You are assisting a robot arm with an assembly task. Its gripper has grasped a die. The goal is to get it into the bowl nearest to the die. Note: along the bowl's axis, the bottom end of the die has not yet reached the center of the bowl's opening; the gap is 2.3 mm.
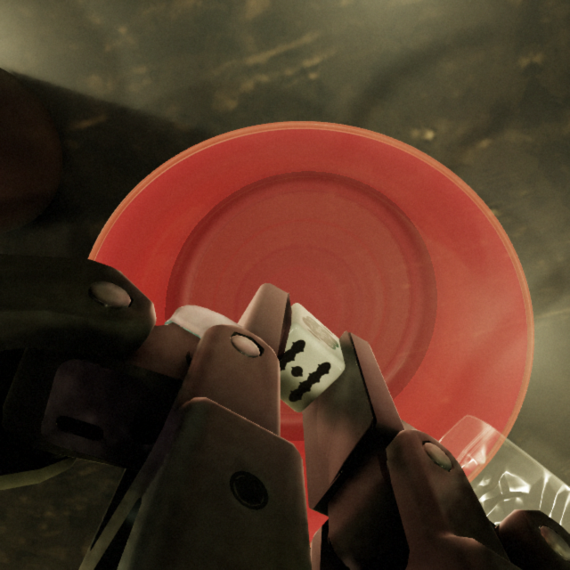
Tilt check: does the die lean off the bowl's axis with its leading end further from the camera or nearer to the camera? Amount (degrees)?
Nearer, 2°
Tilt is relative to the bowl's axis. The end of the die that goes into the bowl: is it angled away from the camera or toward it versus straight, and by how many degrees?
Toward the camera, 2°
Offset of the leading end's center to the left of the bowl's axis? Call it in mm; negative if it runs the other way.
+0.5
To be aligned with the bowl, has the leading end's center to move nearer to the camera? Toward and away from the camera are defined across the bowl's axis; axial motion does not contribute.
No
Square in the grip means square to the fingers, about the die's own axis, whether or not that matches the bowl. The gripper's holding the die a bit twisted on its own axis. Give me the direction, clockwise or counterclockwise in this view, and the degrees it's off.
Clockwise, 11°
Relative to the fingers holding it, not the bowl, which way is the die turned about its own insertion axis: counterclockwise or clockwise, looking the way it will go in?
Clockwise
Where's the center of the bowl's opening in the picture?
x=299, y=361
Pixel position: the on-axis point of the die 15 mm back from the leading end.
x=298, y=369
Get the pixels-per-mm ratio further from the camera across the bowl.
3.5
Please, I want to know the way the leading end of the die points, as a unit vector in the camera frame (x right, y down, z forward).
[0.02, -0.27, 0.96]
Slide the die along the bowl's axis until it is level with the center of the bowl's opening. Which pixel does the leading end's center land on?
x=298, y=338
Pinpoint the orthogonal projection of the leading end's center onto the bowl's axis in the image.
x=299, y=364
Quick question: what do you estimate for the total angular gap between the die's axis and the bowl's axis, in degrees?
2°
